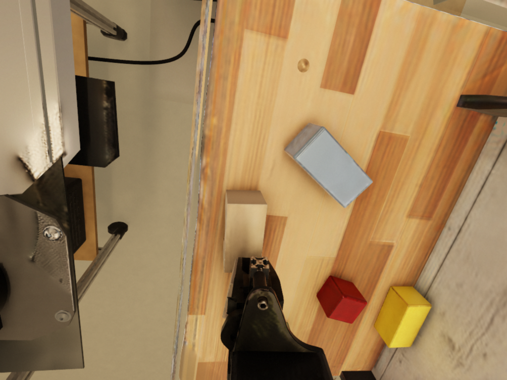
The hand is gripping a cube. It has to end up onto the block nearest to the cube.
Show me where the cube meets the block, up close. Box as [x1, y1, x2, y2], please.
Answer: [130, 120, 370, 360]
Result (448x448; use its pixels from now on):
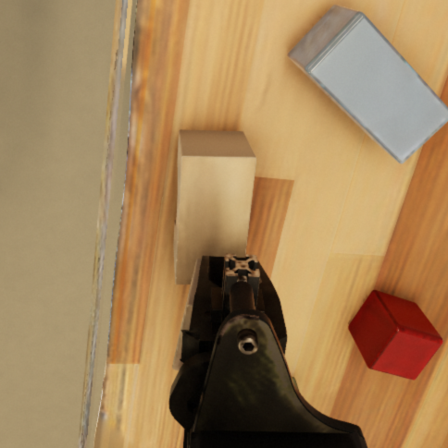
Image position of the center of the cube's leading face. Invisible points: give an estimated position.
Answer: [223, 294]
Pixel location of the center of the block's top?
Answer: [214, 224]
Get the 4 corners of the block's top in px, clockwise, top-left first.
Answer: [181, 155], [257, 157], [242, 284], [174, 286]
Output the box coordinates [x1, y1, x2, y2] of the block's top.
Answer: [174, 155, 257, 286]
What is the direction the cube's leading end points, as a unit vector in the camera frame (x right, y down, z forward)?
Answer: [0.04, -0.31, 0.95]
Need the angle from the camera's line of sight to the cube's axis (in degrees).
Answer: 38 degrees
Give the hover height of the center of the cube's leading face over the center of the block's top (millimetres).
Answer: 6.0 mm
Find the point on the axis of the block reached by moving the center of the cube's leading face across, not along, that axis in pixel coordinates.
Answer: [215, 233]
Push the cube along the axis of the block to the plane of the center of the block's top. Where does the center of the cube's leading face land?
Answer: [221, 284]
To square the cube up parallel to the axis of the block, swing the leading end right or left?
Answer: left
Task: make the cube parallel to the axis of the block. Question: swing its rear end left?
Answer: no
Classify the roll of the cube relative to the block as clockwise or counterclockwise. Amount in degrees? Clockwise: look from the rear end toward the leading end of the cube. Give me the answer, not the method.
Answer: clockwise, 8 degrees
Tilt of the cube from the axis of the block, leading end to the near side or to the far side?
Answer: far side
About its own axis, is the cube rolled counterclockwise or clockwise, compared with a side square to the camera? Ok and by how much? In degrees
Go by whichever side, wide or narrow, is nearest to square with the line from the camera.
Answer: clockwise, 9 degrees
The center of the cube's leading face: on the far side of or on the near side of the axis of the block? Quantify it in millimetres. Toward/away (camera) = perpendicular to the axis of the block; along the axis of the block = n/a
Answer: far side, 30.7 mm
